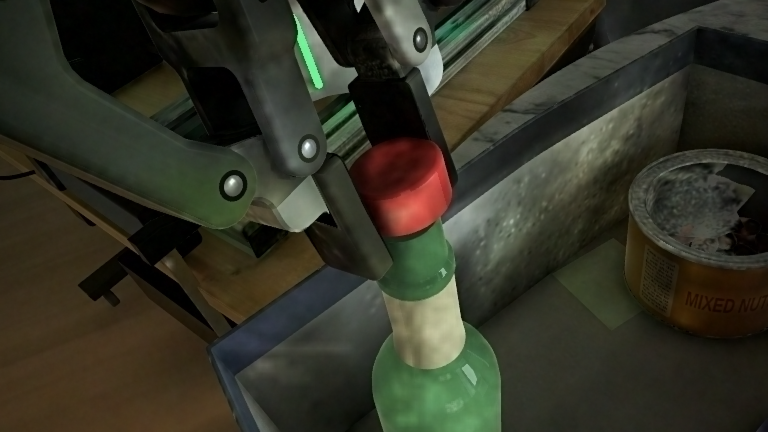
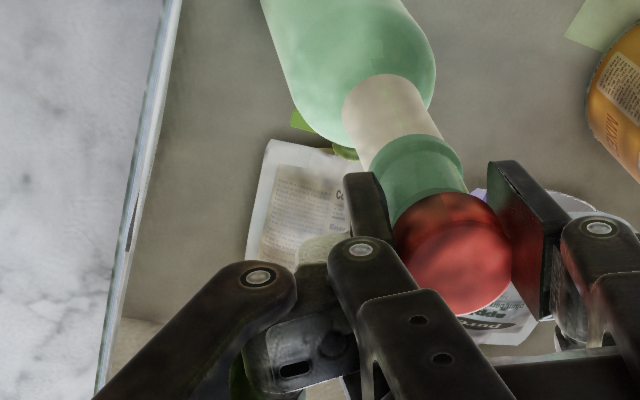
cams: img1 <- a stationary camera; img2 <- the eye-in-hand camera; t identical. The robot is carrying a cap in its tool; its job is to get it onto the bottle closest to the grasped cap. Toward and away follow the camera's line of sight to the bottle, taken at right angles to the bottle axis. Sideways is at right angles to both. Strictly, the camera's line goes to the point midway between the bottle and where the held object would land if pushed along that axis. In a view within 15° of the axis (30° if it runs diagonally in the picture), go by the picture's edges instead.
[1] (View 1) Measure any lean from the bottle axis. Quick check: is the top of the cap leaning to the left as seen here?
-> Yes.
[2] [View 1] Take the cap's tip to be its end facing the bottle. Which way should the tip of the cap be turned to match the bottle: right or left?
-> Left
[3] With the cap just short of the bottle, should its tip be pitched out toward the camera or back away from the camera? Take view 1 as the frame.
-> Back away from the camera
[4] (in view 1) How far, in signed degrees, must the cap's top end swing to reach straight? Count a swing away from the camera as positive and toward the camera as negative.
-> -3°
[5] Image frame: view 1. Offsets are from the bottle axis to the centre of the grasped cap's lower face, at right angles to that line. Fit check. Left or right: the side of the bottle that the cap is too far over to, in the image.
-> Right
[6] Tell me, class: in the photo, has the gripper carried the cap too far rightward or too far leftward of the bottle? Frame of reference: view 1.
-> It has carried it too far rightward.
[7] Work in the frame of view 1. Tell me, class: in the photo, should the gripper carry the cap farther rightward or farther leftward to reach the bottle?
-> It should carry it farther leftward.
